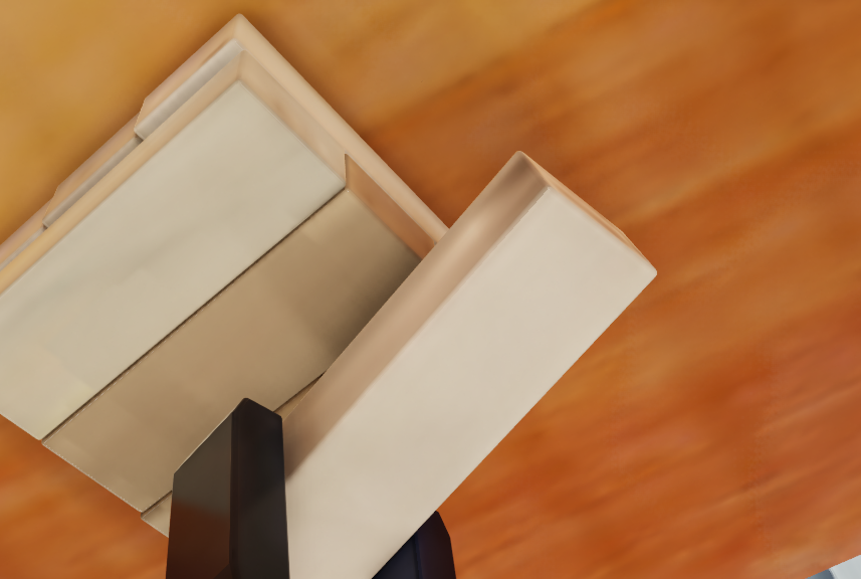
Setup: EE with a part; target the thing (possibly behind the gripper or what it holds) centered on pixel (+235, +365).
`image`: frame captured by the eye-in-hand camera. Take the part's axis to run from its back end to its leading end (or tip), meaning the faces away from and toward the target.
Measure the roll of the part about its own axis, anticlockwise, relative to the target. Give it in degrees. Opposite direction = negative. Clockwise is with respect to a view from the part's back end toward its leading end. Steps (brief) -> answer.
Across its leading end, its midline runs from x=276, y=522 to x=572, y=191
Matched to the target, that would run from x=252, y=508 to x=593, y=211
So it's rolled about 8° anticlockwise
Answer: +8
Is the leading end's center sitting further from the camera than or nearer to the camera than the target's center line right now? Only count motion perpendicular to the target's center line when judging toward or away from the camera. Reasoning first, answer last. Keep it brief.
Leading end at x=417, y=365, target at x=235, y=365
Gap along the axis ≈ 13.8 mm
Pushed straight on, it lands at x=410, y=319
Its miss has a component of 43.8 px nearer to the camera
Scale that way ≈ 4.77 px/mm
Offset = 43.8 / 4.77 = 9.2 mm
Answer: Nearer
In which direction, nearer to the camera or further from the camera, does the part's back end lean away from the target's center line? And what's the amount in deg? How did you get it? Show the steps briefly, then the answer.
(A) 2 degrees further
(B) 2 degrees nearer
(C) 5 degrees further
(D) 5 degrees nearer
If it were straight, the part would be seen about 36° from end-on
It's seen about 34° from end-on
Its back end leans 36 - 34 = 2° nearer to the camera, so its leading end points further from the camera
Answer: B
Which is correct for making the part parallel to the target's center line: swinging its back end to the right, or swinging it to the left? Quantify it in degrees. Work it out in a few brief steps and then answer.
Leading end at x=417, y=365
10 mm back along its center line: x=430, y=399
If it were straight, that would be at x=422, y=402
The difference has a component of 8.2 px to the right
At about 6.46 px/mm, that's 8.2 / 6.46 = 1.3 mm
Its back end leans asin(1.3 / 10) = 7° that way, so its leading end points to the left
Answer: 7 degrees left
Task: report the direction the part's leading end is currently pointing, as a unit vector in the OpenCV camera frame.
[-0.22, -0.47, 0.86]
